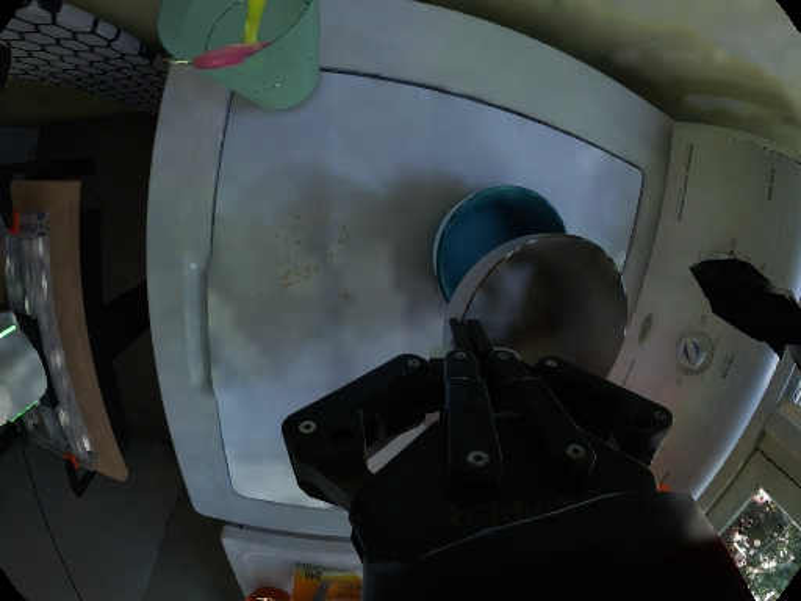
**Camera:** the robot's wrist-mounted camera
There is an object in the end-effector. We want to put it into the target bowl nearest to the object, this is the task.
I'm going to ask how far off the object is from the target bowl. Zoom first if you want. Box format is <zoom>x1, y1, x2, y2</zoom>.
<zoom>320, 110, 650, 440</zoom>
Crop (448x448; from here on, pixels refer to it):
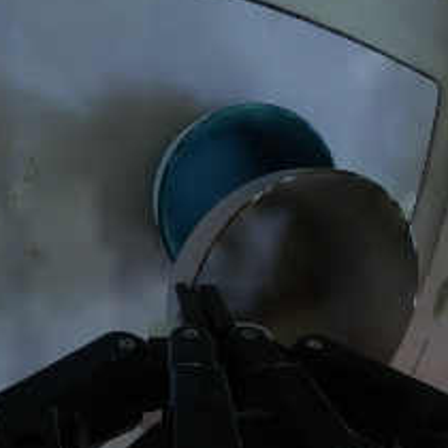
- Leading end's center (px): (257, 270)
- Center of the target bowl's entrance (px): (256, 205)
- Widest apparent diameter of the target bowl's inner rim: 191 px
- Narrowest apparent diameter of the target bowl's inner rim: 169 px
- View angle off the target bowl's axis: 28°
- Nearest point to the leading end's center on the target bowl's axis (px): (282, 219)
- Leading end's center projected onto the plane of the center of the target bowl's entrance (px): (234, 250)
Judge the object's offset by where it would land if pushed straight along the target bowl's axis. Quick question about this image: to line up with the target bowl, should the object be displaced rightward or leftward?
It should be displaced rightward.
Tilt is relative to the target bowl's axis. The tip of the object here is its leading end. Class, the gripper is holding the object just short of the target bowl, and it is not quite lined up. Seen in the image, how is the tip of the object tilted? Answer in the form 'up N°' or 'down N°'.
down 4°
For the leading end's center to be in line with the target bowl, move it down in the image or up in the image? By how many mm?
27.0 mm up
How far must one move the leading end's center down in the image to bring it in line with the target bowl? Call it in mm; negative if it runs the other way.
-27.0
